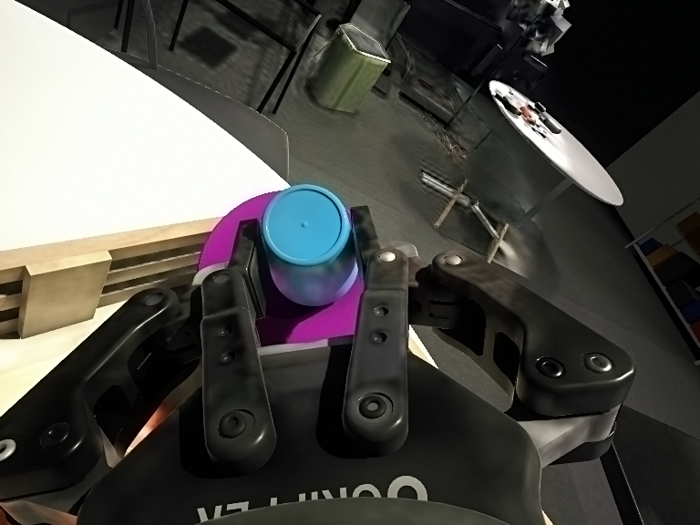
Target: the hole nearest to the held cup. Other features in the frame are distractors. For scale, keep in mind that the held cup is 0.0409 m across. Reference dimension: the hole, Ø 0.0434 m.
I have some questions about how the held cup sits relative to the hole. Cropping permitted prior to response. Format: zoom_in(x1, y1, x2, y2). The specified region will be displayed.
zoom_in(160, 150, 380, 370)
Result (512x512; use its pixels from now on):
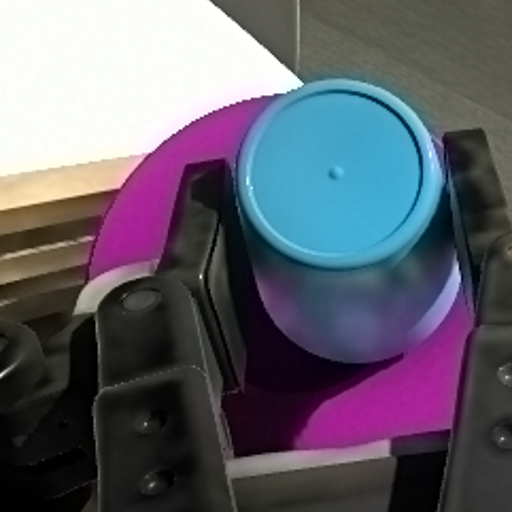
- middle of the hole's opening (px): [297, 285]
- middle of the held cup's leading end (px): [359, 261]
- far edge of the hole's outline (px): [265, 188]
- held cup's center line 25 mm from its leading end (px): [349, 225]
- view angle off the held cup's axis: 15°
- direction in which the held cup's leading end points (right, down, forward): [-0.01, 0.25, 0.97]
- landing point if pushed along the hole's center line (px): [360, 265]
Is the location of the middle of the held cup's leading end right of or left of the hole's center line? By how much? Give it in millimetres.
13.2 mm right
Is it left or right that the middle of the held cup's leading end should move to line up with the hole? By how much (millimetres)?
13.2 mm left
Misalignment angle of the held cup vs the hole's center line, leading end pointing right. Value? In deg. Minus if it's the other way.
1
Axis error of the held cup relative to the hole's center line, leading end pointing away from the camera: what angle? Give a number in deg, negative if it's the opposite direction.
1
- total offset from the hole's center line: 13.2 mm
